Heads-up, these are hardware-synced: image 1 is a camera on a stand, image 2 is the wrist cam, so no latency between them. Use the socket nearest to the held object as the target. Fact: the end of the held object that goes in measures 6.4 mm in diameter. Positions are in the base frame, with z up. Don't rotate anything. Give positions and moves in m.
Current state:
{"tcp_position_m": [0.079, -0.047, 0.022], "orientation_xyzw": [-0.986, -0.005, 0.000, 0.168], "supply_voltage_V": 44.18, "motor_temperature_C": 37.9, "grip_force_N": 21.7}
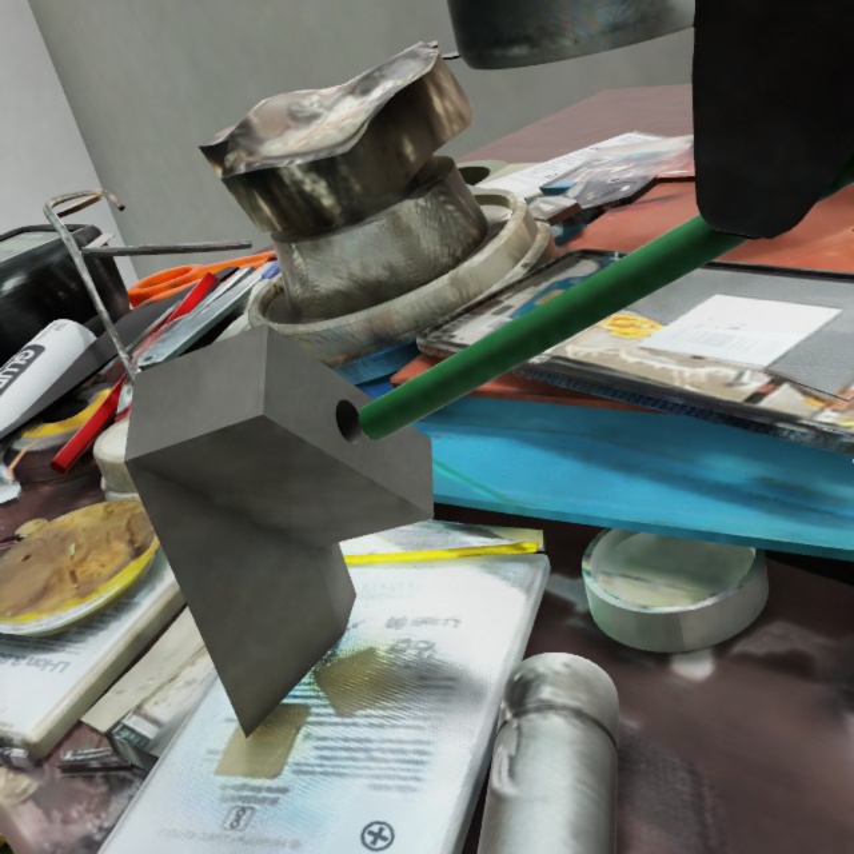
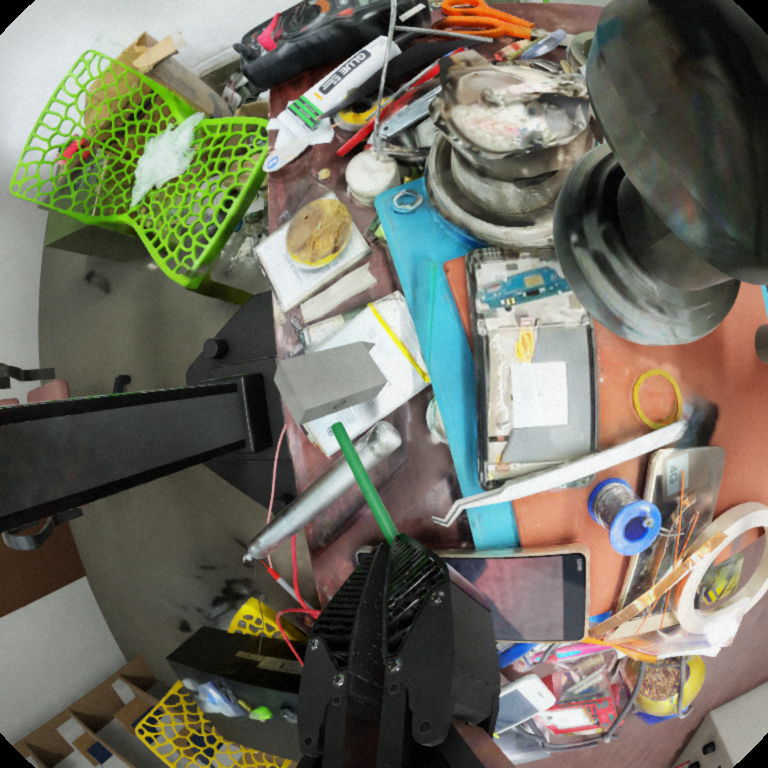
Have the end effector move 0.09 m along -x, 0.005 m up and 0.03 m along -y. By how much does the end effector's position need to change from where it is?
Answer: [-0.090, -0.030, 0.005]
